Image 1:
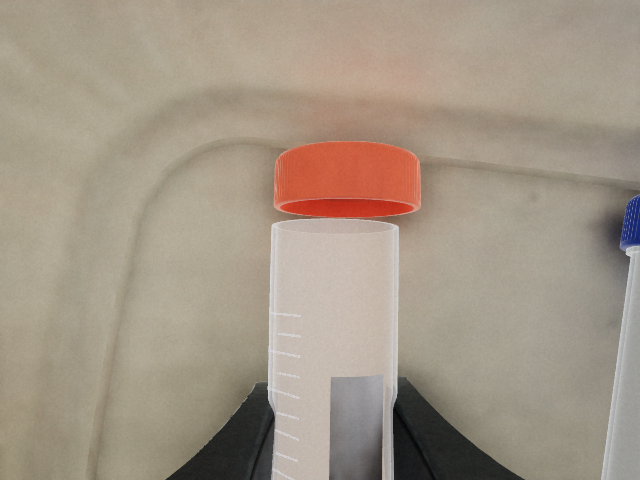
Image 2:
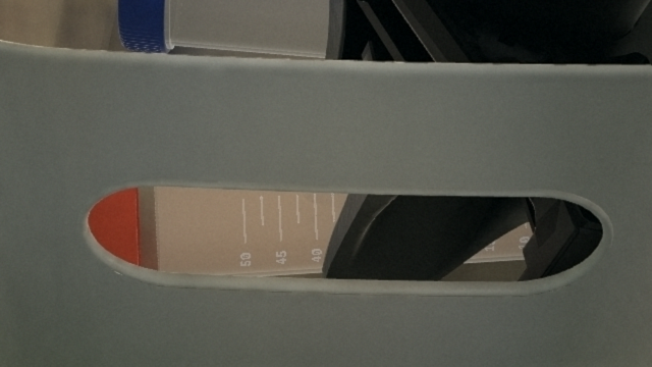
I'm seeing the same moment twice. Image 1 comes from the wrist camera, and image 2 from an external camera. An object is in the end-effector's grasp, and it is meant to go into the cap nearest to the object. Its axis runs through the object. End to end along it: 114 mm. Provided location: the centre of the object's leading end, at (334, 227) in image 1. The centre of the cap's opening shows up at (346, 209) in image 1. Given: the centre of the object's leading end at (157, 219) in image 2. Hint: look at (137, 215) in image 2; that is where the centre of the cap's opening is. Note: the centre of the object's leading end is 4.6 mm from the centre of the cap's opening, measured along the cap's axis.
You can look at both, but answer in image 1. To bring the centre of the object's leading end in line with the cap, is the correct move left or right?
Right
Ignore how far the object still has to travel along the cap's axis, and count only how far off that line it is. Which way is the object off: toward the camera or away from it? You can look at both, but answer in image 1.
Toward the camera, 1.5 mm.
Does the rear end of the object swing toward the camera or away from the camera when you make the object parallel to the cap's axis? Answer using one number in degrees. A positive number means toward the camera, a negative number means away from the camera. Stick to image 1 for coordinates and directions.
-1
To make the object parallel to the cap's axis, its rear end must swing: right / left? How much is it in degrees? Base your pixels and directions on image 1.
0°
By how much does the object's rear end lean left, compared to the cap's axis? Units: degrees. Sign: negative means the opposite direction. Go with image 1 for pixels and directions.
0
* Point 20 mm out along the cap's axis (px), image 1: (345, 292)
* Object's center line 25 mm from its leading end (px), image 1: (333, 334)
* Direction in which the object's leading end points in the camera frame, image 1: [0.02, -1.00, 0.09]
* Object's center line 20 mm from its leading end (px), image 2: (241, 215)
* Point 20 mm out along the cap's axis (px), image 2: (221, 212)
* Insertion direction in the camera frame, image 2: [-0.99, 0.03, -0.12]
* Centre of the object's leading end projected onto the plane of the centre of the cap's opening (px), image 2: (137, 220)
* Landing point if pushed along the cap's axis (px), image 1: (335, 208)
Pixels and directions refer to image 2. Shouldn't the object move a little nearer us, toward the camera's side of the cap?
No
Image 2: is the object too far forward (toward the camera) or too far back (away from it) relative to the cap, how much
too far forward, 3.0 mm
